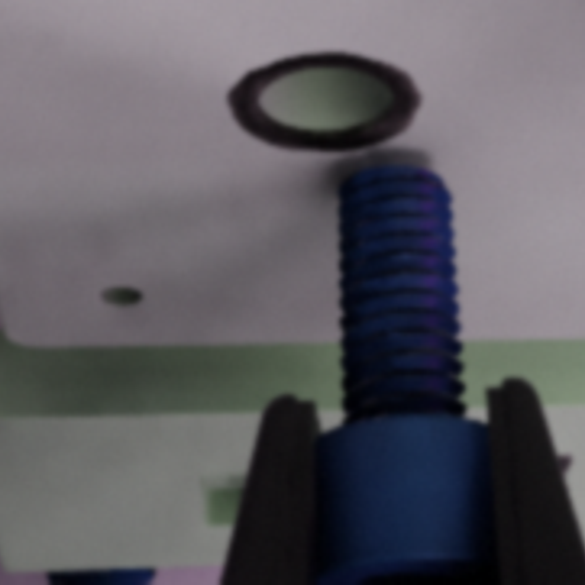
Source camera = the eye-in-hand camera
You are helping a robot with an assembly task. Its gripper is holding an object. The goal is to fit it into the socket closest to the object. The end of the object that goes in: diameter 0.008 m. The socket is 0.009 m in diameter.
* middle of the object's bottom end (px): [394, 190]
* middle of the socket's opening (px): [326, 105]
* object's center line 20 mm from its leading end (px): [408, 495]
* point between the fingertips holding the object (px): [415, 437]
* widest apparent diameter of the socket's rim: 136 px
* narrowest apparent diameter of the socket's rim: 72 px
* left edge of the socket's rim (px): [257, 108]
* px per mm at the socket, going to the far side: 7.9
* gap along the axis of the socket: 2 mm
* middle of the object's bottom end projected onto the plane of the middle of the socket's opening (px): [393, 167]
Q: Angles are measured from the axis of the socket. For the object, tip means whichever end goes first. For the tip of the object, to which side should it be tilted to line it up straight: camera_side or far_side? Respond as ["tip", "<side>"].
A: ["tip", "far_side"]
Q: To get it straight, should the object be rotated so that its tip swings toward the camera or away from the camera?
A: Away from the camera
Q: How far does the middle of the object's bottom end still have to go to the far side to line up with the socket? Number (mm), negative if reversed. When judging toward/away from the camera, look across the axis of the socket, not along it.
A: -9
